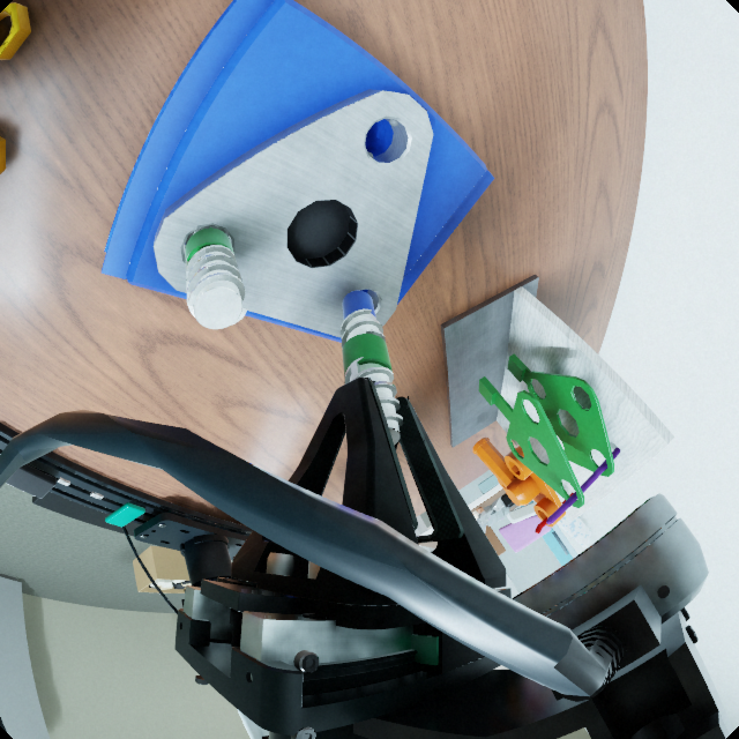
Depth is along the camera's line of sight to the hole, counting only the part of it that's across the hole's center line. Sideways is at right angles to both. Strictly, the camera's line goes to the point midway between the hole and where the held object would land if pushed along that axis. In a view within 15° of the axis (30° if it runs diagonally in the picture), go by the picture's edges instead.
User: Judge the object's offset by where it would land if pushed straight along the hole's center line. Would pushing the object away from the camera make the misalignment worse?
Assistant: No
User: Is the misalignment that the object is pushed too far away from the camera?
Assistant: No
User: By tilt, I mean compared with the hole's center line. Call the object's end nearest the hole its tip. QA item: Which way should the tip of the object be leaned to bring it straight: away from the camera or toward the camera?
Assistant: The tip should be leaned 10° toward the camera.
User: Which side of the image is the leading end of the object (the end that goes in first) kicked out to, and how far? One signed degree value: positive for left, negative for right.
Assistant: -16°
